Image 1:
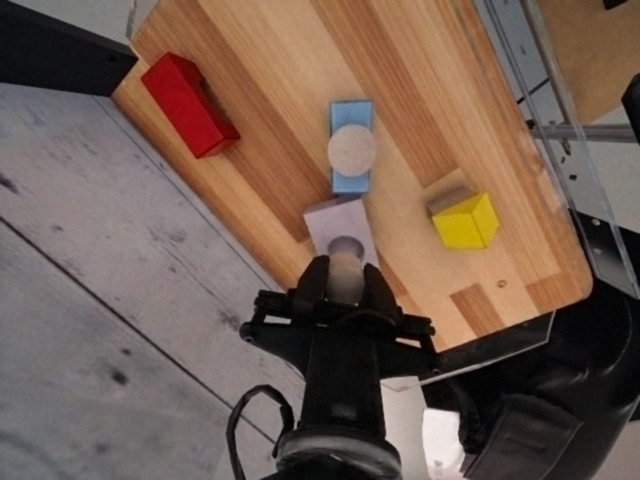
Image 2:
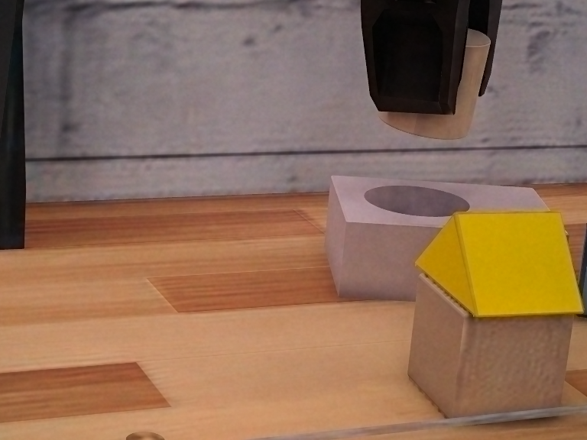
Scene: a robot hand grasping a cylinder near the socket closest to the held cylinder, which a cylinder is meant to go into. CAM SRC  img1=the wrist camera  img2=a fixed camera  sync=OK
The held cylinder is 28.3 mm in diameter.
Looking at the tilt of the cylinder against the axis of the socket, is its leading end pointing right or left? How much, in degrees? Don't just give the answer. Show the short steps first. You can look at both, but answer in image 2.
Leading end at (423, 123)
10 mm back along its center line: (430, 92)
If it were straight, that would be at (426, 91)
The difference has a component of 3.5 px right
At about 3.34 px/mm, that's 3.5 / 3.34 = 1.0 mm
Its tail end leans asin(1.0 / 10) = 6° that way, so its leading end points left
Answer: 6° left

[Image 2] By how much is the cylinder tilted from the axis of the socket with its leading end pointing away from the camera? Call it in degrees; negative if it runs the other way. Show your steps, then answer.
If it were straight, the cylinder would be seen about 77° from end-on
It's seen about 74° from end-on
Its tail end leans 77 - 74 = 3° toward the camera, so its leading end points away from the camera
Answer: 3
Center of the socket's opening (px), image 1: (345, 253)
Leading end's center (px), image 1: (343, 268)
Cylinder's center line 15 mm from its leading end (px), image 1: (343, 278)
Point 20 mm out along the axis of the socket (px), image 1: (344, 265)
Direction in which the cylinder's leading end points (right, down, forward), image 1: [0.08, -0.31, 0.95]
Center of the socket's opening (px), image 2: (416, 200)
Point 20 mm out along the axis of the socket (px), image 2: (424, 137)
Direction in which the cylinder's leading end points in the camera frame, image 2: [-0.18, 0.92, 0.35]
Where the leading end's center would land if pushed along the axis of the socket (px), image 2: (414, 199)
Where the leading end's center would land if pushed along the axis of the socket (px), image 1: (344, 254)

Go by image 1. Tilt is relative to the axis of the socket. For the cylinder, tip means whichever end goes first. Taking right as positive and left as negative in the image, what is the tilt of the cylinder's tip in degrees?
-2°

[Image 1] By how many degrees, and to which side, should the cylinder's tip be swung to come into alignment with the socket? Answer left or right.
2 degrees, right
